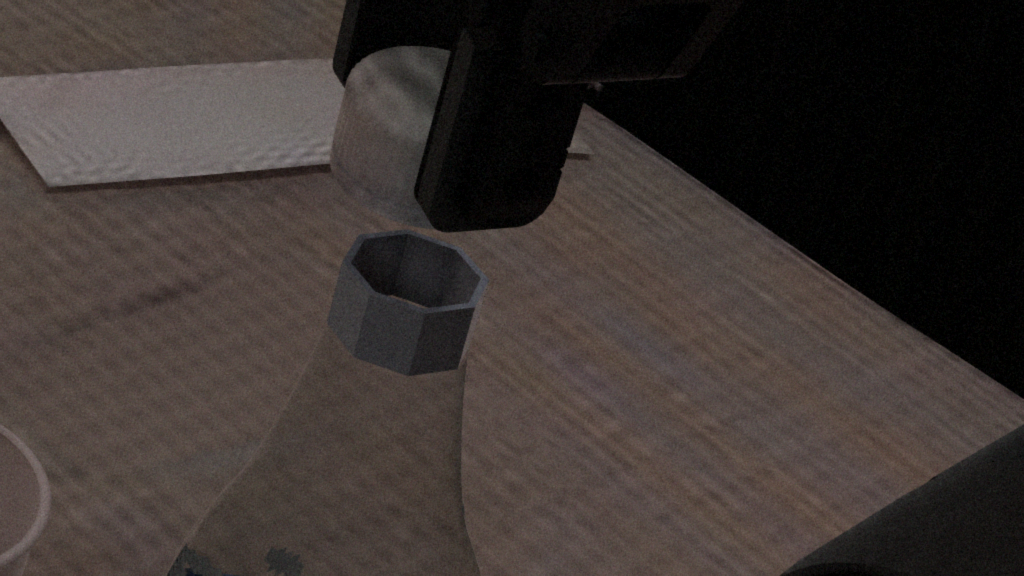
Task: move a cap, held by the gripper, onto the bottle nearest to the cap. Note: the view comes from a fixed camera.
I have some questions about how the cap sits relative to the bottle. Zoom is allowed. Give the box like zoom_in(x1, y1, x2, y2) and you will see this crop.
zoom_in(220, 70, 550, 400)
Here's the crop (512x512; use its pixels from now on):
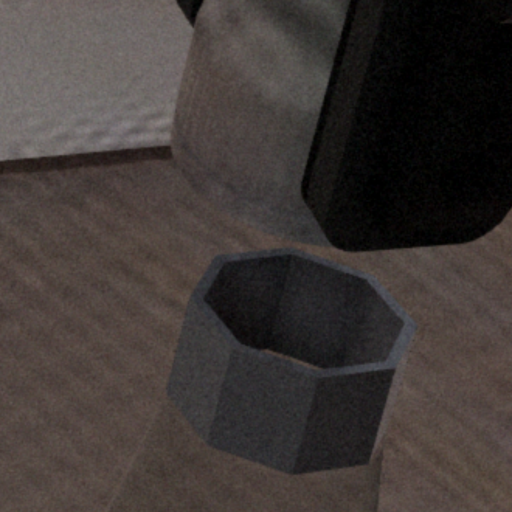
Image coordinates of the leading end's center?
(308, 162)
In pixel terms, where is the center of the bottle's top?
(304, 311)
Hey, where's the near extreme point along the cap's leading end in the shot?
(286, 240)
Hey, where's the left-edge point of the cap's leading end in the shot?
(171, 125)
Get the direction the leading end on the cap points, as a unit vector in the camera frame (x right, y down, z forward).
[-0.23, 0.78, 0.58]
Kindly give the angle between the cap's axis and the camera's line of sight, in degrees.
56°
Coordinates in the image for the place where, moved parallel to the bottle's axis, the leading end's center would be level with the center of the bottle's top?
(275, 287)
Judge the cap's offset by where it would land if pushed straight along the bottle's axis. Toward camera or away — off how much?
3.4 mm away from the camera.
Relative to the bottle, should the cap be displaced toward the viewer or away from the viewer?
Toward the viewer
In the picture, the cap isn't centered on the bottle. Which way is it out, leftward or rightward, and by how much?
Leftward, 3.8 mm
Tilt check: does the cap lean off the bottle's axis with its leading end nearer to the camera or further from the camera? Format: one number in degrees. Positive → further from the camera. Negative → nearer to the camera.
4
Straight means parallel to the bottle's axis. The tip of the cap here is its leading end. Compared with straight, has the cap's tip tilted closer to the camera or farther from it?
Farther from the camera.
